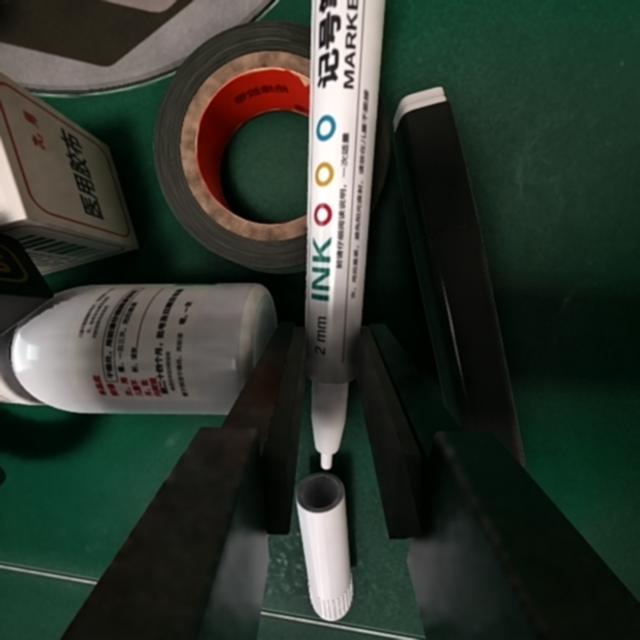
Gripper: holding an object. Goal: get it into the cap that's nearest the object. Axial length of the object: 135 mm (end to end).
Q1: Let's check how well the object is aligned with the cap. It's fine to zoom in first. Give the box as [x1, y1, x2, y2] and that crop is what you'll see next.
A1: [240, 380, 410, 550]
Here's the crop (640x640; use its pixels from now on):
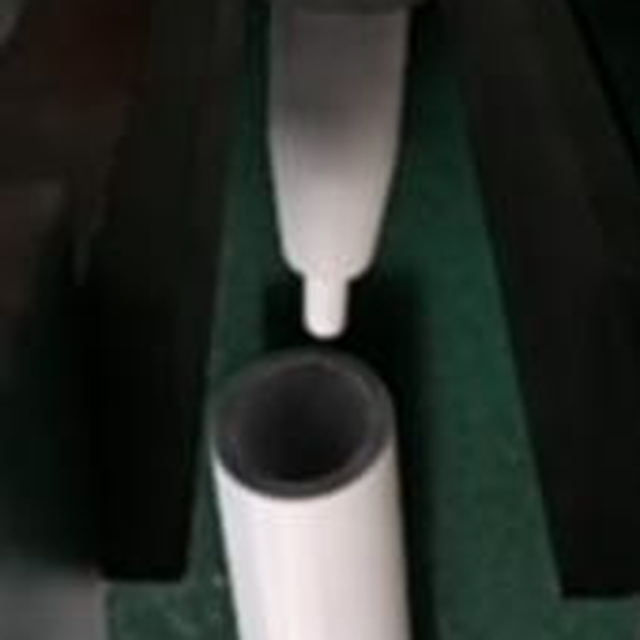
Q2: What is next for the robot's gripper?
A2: Tilt the object's back end 7 deg to the left and 2 deg away from the viewer, pivoting on its leading end. Move the object 2.6 mm to the left and 3.3 mm toward the viewer. Then push it straight in.
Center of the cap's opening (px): [301, 417]
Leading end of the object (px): [324, 332]
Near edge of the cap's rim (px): [306, 479]
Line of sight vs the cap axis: 45 deg
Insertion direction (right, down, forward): [0.09, 0.97, 0.22]
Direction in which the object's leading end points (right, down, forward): [-0.03, 0.97, 0.25]
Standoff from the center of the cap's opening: 4.6 mm
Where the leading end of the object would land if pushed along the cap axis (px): [329, 379]
